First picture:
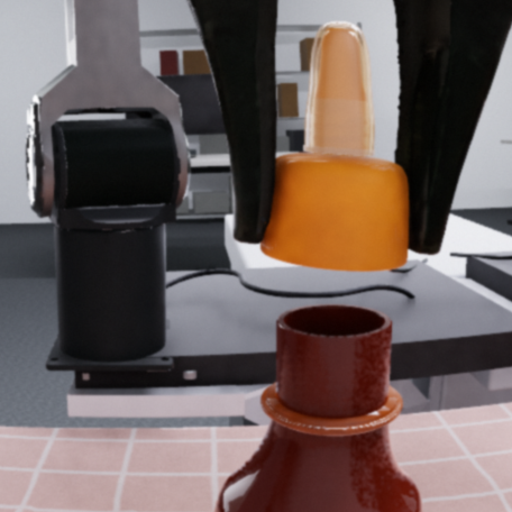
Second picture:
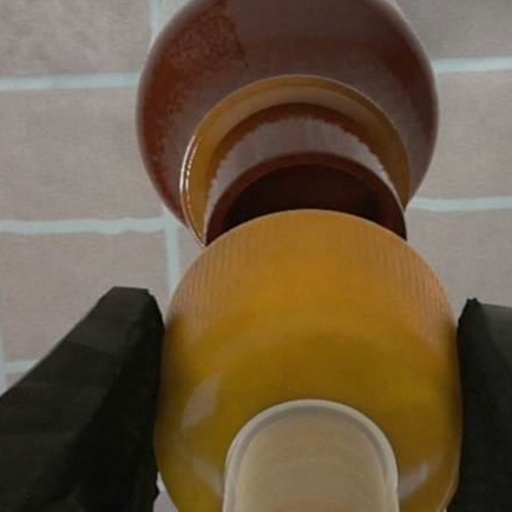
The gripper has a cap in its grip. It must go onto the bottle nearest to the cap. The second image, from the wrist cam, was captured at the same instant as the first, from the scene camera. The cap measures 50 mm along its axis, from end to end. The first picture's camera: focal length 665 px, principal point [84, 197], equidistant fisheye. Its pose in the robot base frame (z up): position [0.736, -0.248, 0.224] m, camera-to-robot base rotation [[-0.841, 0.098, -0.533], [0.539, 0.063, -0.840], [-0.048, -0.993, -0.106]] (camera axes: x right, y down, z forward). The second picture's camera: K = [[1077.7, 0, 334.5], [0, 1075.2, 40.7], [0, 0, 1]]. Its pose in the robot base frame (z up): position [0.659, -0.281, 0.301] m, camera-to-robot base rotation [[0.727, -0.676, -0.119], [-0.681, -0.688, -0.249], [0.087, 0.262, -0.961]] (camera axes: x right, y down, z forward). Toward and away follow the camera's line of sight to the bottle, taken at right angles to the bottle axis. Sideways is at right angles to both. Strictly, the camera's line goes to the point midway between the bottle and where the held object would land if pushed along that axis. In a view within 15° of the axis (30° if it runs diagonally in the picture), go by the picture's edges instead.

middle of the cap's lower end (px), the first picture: [333, 255]
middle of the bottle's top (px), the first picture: [334, 319]
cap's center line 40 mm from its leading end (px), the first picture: [344, 67]
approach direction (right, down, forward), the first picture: [0.05, 0.99, 0.11]
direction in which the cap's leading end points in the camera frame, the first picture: [-0.03, 0.99, 0.11]
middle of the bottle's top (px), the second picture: [306, 246]
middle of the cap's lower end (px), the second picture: [310, 340]
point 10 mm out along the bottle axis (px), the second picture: [312, 286]
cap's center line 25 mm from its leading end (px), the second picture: [305, 493]
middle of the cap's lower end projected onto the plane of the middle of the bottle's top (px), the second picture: [303, 286]
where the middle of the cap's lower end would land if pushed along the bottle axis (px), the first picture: [332, 312]
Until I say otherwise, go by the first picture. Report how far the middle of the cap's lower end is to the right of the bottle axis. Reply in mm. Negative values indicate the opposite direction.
-1
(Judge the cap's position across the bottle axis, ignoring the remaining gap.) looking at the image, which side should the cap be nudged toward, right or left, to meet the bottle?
right
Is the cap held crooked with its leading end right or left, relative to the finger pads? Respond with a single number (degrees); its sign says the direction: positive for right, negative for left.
0
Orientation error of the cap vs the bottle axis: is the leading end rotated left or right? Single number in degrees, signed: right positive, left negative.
-5
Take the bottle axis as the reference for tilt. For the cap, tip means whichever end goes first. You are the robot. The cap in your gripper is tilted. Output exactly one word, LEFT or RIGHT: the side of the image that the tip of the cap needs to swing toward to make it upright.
RIGHT
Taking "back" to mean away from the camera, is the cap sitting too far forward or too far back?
too far back
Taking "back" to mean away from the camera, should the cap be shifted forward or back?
forward
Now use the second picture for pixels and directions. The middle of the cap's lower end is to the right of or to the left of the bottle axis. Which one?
left
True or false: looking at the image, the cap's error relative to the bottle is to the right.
False
